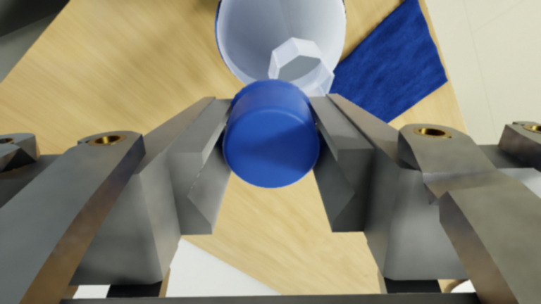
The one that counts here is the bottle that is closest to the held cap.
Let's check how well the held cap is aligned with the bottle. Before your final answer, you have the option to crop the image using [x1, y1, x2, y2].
[190, 0, 430, 240]
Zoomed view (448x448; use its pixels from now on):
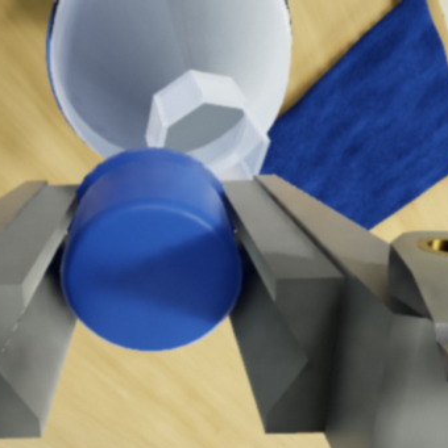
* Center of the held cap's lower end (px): (151, 228)
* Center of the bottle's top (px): (210, 154)
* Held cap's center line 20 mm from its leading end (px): (151, 278)
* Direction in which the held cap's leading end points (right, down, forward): [0.00, -0.52, 0.85]
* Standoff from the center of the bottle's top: 22.4 mm
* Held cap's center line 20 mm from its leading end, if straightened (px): (162, 289)
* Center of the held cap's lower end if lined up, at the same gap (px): (231, 201)
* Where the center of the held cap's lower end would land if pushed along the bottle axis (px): (142, 178)
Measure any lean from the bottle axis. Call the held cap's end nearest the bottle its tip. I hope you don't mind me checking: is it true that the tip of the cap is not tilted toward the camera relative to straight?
Yes
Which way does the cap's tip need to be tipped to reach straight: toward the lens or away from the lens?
Toward the lens, by 8°.
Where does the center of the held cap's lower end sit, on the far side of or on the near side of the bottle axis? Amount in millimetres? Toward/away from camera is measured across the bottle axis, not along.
Far side, 0.5 mm
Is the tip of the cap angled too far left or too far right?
Too far right
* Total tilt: 9 deg
